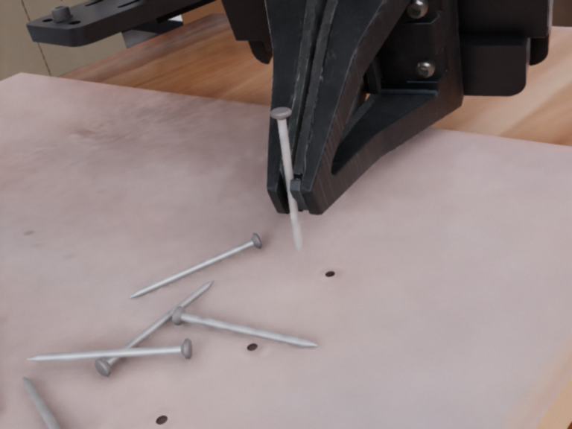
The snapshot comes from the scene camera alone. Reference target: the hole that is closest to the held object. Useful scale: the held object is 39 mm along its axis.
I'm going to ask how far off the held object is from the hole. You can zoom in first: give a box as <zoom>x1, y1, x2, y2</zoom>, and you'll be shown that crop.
<zoom>200, 100, 400, 300</zoom>
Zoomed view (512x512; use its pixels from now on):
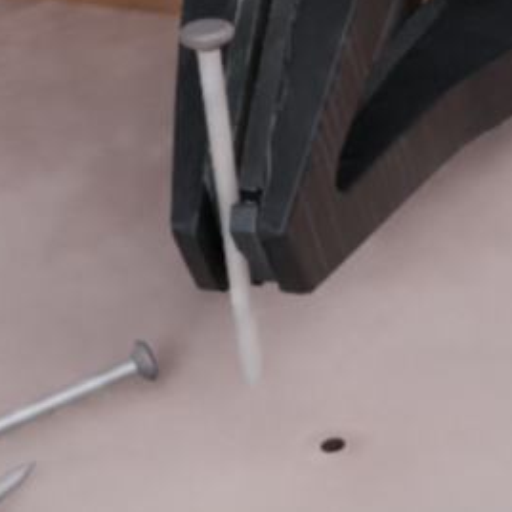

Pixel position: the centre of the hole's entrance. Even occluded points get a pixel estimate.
(332, 445)

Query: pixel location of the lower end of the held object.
(255, 395)

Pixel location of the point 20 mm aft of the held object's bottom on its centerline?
(230, 213)

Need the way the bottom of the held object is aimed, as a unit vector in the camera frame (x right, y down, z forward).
[0.12, 0.86, 0.49]

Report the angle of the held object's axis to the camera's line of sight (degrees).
57

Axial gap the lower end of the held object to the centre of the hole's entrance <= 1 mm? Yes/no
no

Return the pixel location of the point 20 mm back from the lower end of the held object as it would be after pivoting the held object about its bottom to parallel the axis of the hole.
(213, 216)

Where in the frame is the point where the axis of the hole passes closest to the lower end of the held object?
(320, 386)

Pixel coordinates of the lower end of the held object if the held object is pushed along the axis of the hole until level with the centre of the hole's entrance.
(269, 453)

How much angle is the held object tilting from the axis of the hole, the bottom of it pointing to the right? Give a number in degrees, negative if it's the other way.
-5

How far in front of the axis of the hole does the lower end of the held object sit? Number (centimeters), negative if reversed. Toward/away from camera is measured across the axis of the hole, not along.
-0.10

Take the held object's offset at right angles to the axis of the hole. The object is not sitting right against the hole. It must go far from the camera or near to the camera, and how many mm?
Near to the camera, by 1.0 mm.

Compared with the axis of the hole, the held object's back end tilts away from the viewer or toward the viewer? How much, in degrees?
0°

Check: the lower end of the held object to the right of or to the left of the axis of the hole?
left

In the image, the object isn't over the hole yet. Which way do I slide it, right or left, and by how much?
Right, 6.3 mm
